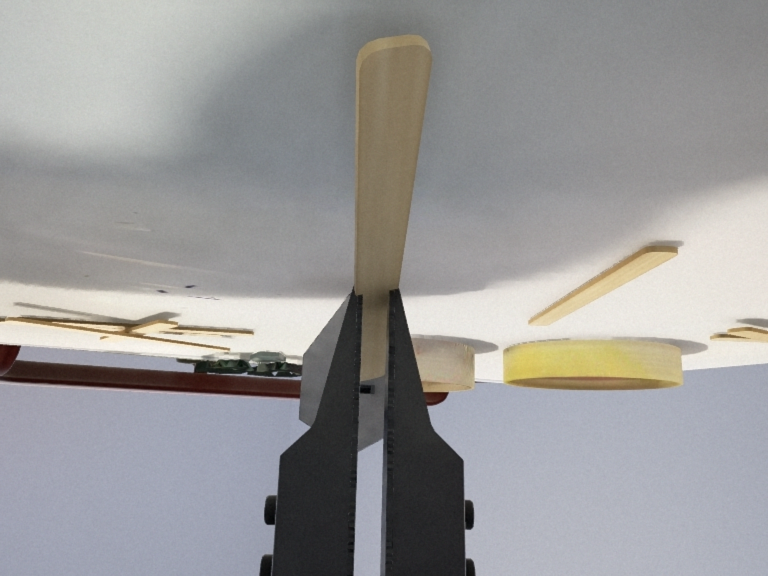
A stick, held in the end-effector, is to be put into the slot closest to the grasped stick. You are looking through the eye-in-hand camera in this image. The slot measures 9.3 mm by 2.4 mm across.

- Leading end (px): (369, 376)
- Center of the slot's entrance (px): (356, 388)
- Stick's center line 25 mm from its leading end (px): (372, 341)
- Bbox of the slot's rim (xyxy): [341, 384, 371, 393]
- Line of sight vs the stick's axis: 19°
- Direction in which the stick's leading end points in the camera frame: [-0.05, 0.46, 0.89]
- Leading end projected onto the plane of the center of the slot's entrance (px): (368, 383)
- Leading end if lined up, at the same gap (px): (355, 382)
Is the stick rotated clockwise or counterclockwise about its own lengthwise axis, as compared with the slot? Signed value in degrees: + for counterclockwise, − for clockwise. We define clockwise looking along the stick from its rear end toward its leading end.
15
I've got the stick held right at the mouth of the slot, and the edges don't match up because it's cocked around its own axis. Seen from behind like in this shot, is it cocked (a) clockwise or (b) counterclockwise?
b
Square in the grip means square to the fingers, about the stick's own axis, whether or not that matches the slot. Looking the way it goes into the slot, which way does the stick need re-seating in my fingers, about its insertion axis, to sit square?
Clockwise
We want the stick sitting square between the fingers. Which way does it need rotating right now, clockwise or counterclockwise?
It needs rotating clockwise, by 15°.
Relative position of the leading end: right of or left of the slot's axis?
Right
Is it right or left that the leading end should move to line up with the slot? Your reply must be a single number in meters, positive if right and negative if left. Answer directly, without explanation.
-0.0037
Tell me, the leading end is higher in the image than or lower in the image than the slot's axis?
Higher
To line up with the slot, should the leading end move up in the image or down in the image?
Down
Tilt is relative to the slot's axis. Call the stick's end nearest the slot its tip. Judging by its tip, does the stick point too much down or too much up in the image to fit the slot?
down
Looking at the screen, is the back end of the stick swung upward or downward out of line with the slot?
upward
